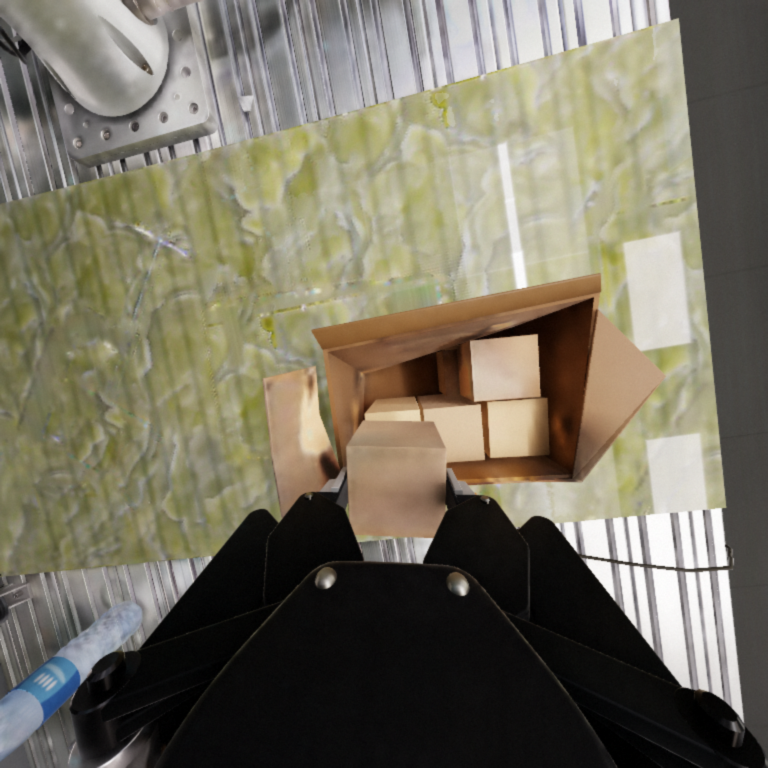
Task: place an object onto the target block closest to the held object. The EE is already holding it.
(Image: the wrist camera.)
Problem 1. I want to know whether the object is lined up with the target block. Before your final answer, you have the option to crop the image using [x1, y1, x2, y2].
[320, 370, 460, 510]
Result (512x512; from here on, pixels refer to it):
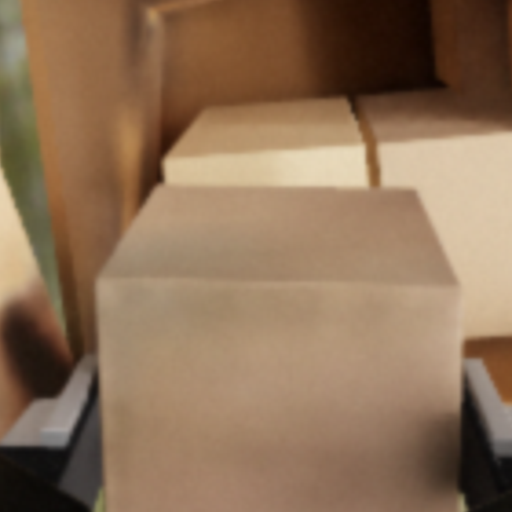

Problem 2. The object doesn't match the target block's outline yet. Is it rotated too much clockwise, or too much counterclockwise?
It's rotated too much clockwise.

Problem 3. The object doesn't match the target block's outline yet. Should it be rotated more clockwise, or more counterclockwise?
It should be rotated more counterclockwise.

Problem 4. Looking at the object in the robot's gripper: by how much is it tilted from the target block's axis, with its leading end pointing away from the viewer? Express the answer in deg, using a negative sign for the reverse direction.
-4

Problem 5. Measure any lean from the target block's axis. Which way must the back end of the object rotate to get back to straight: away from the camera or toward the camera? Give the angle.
Toward the camera, 4°
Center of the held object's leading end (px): (287, 307)
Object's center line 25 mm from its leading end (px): (286, 361)
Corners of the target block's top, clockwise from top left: (161, 158), (366, 145), (380, 347), (177, 356)
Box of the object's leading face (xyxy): [156, 183, 421, 428]
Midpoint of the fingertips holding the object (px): (280, 395)
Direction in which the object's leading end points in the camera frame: [0.06, -0.14, 0.99]

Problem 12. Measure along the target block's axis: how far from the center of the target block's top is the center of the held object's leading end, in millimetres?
Unclear at this size: probably 43 to 69 mm. A closer look would help.
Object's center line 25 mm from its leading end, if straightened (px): (284, 353)
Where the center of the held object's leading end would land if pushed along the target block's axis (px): (290, 246)
